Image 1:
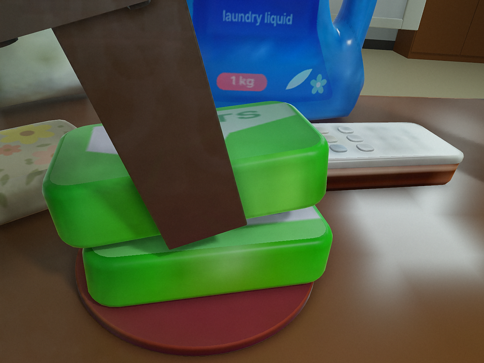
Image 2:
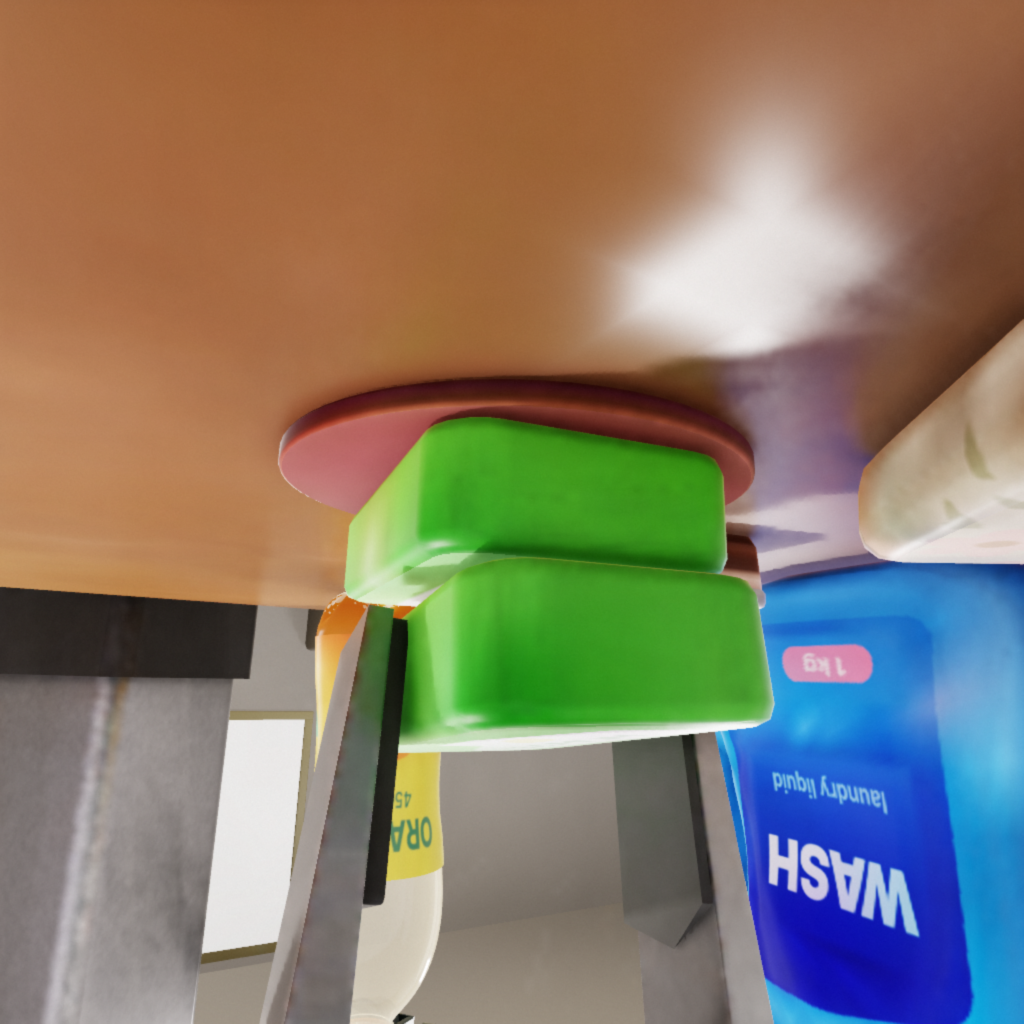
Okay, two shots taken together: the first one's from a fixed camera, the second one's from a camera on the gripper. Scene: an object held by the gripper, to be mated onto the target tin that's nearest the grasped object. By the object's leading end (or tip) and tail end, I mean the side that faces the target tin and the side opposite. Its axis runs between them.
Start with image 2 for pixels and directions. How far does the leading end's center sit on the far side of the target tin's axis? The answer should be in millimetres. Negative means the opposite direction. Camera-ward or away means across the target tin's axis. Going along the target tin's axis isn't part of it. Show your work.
Image 2: leading end at (519, 623), target tin at (502, 591)
Image 1: leading end at (194, 189), target tin at (208, 206)
Let g be the gap along the axis, d the offset away from image 2's camera, and s the offset to the right in image 2
s ≈ 3.5 mm
In image 2 it looks 6.0 mm out along the axis: 0.99 g + 0.12 d = 6.0
In image 1 it looks -5.4 mm across the axis (right is positive): 0.84 d - 0.54 s = -5.4
Solving: g = 6.6 mm, d = -4.2 mm
So: -4.2

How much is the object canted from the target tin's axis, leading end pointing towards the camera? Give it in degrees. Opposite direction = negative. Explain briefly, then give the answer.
If it were straight, the object would be seen about 86° from end-on
It's seen about 79° from end-on
Its tail end leans 86 - 79 = 7° closer to the camera, so its leading end points farther from the camera
So: -7

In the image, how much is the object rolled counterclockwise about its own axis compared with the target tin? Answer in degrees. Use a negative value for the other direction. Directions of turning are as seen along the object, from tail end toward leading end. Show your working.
Across its leading end, its midline runs from (395, 617) to (626, 629)
Matched to the target tin, that would run from (395, 617) to (627, 628)
So it's rolled about 1° clockwise
So: -1

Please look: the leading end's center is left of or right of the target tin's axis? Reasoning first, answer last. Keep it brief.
Leading end at (519, 623), target tin at (502, 591)
Gap along the axis ≈ 6.5 mm
Pushed straight on, it lands at (519, 589)
Its miss has a component of 17.5 px right
Scale that way ≈ 5.09 px/mm
Offset = 17.5 / 5.09 = 3.4 mm
So: right

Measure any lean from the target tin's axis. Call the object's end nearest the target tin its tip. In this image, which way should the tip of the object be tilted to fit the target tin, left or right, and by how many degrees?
Right, 3 degrees

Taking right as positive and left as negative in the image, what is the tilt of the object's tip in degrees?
-3°
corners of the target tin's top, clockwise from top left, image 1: (93, 177), (291, 168), (342, 240), (79, 265)
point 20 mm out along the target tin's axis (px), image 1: (210, 158)
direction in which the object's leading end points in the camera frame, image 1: [0.05, 0.85, 0.52]
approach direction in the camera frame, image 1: [-0.08, 0.86, 0.50]
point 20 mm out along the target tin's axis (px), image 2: (499, 695)
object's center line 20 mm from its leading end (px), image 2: (523, 733)
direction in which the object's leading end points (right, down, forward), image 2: [-0.03, -0.94, 0.35]
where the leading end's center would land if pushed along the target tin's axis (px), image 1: (194, 204)

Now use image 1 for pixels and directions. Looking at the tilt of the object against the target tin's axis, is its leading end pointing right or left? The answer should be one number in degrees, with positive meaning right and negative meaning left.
8

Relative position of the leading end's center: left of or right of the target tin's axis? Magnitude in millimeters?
left, 5.4 mm

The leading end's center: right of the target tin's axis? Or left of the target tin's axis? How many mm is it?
left, 5.4 mm
